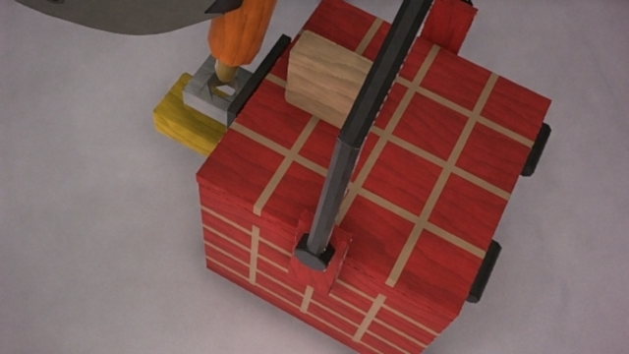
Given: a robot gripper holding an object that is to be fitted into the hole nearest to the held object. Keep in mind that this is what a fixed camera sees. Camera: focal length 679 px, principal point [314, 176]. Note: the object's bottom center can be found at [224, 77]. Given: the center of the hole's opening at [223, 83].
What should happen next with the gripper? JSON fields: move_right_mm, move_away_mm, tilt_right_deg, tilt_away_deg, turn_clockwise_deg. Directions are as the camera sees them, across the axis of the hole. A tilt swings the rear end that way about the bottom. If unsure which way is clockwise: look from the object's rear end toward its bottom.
{"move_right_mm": -0.1, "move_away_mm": 0.1, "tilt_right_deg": -10, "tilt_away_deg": 3, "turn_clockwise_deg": 0}

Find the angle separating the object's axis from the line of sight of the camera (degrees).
33.9 deg

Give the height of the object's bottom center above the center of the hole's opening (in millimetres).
3.2 mm

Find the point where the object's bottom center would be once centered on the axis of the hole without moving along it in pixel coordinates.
[223, 77]

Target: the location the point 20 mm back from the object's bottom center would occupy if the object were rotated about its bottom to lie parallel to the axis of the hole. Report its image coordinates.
[223, 31]
